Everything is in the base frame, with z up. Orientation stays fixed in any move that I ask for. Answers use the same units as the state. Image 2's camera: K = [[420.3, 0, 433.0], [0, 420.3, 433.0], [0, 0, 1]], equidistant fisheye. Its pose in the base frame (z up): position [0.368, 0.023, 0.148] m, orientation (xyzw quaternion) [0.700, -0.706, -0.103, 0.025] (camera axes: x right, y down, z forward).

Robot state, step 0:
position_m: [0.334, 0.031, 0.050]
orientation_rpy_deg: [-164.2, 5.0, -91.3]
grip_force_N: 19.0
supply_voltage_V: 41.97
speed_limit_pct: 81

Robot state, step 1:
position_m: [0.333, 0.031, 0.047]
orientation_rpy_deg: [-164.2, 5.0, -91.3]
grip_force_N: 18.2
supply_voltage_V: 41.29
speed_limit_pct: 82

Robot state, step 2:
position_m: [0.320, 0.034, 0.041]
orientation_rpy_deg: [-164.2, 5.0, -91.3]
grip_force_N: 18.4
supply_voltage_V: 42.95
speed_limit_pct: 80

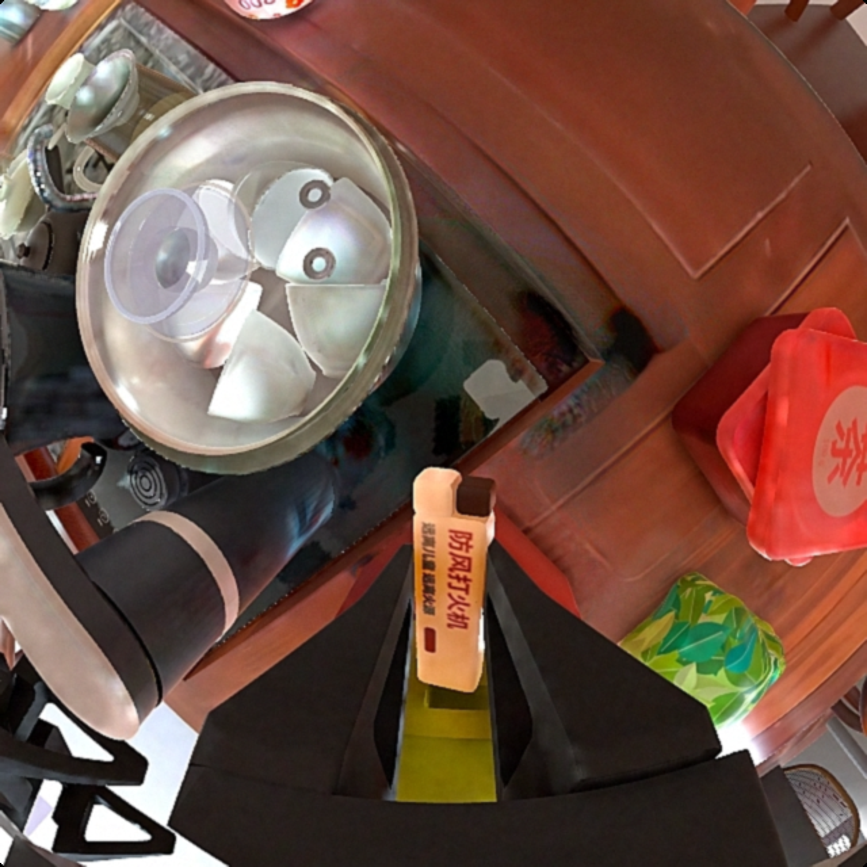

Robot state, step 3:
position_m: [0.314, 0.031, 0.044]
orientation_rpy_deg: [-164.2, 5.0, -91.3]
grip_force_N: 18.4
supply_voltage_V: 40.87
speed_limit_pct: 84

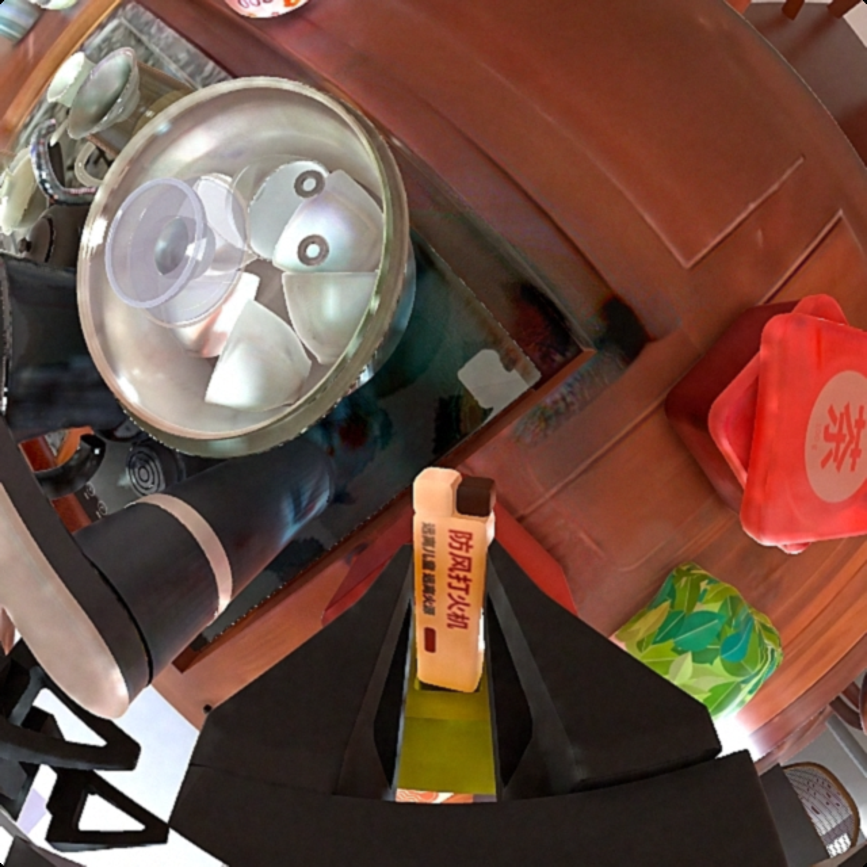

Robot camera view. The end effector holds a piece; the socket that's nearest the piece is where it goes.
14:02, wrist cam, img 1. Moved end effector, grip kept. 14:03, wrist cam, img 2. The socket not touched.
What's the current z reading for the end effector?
0.044
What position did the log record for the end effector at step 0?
[0.334, 0.031, 0.050]
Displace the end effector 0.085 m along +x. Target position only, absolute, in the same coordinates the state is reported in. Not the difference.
[0.399, 0.031, 0.044]
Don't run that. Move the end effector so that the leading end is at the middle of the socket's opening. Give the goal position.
[0.311, 0.031, 0.041]
